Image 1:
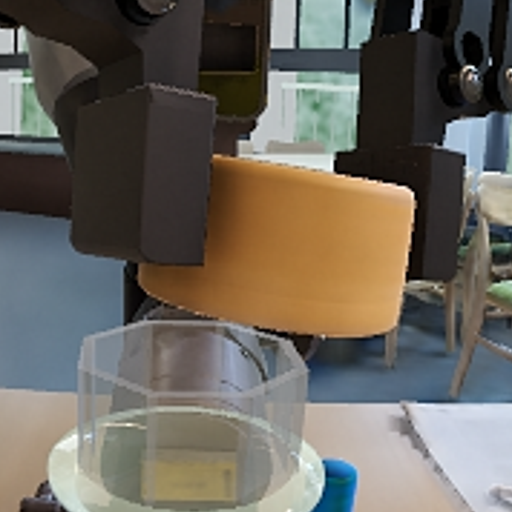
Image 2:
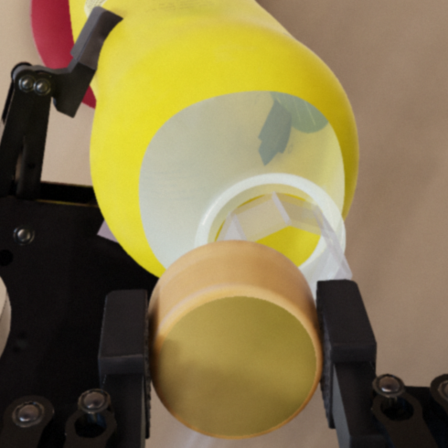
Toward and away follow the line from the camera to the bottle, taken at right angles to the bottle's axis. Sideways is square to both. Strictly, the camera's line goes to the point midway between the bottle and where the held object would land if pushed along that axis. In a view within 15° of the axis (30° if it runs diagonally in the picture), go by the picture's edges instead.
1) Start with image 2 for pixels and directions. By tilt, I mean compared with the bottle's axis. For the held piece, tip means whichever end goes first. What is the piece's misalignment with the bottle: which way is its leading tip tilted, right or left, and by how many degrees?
Right, 8 degrees

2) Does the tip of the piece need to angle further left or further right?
Further left

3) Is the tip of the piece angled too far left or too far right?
Too far right

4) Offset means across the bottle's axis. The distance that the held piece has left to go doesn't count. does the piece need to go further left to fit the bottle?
no

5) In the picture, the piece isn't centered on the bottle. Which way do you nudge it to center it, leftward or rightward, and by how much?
Rightward, 12.5 mm
